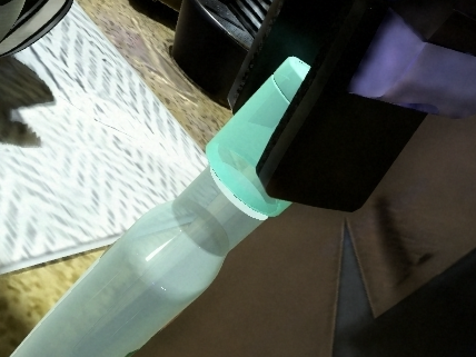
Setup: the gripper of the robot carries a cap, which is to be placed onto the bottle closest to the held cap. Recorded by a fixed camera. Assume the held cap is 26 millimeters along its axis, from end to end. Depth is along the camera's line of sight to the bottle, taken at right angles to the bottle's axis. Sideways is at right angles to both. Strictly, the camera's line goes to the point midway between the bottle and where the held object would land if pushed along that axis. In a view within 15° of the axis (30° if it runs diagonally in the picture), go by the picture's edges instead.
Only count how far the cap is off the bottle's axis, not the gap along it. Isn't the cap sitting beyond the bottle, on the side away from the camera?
Yes
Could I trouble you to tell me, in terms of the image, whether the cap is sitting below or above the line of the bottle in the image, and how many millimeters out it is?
Above, 1.2 mm
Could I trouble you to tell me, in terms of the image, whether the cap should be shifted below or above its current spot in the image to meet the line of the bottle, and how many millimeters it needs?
Below, 1.2 mm
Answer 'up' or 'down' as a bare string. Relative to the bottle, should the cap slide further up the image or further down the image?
down
